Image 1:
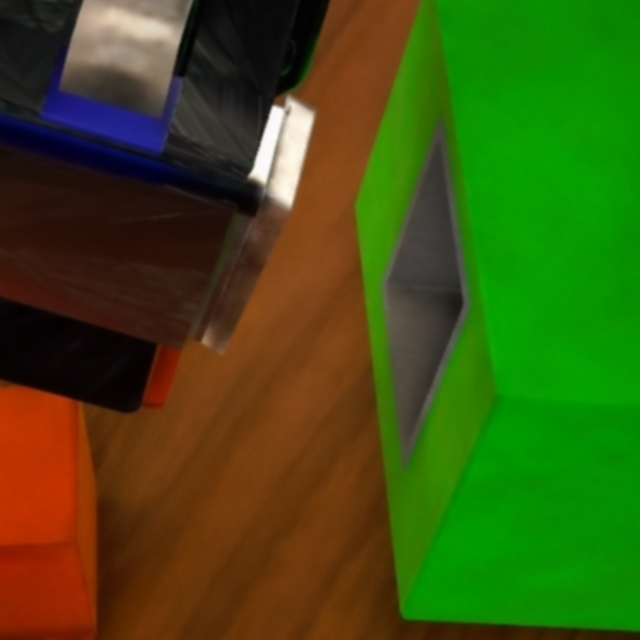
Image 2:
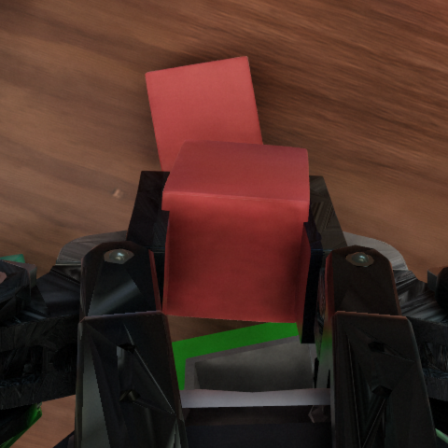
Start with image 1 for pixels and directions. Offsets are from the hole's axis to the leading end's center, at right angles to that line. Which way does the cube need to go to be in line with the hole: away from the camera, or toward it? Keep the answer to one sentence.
It needs to go away from the camera.

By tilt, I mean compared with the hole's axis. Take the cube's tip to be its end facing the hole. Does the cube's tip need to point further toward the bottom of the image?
No

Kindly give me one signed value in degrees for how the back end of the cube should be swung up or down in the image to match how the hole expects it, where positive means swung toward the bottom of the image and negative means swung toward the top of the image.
+10.9°

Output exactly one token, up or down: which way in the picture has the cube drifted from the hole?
up

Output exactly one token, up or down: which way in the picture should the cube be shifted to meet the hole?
down

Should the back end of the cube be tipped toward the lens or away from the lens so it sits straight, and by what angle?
Toward the lens, 7.4°

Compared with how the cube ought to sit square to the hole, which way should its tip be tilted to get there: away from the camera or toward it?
Away from the camera
